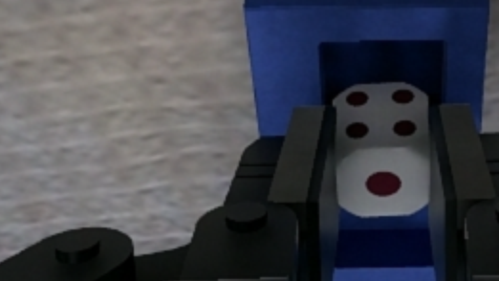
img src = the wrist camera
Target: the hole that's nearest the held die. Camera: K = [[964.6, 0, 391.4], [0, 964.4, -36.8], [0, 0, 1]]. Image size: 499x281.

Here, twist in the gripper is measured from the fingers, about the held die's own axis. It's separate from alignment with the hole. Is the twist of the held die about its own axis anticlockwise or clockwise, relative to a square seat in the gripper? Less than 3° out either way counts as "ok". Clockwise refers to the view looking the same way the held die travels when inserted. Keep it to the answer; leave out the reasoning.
ok

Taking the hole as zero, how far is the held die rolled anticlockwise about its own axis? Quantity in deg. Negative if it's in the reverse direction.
2.0

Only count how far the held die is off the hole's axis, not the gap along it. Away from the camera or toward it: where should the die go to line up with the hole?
Toward it

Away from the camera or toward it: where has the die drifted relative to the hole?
Away from it

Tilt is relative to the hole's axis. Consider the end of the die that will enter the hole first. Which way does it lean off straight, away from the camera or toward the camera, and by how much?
Away from the camera, 3.0°

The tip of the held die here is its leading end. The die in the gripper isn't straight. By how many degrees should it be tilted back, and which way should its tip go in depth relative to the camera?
3.0°, tip toward the camera

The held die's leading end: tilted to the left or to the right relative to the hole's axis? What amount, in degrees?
Left, 0.4°

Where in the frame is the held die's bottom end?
(381, 116)

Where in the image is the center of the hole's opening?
(383, 88)

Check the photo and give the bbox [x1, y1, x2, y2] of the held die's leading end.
[333, 79, 428, 151]

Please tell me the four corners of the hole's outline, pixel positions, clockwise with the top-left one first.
(317, 41), (448, 39), (444, 131), (323, 133)

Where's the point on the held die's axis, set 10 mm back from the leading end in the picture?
(382, 157)

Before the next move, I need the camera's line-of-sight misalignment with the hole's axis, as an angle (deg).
43.8°

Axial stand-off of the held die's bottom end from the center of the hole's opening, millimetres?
1.2 mm

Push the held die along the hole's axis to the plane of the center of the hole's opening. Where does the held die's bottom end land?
(381, 111)

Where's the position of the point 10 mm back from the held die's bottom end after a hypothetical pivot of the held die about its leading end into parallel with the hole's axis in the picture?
(382, 159)
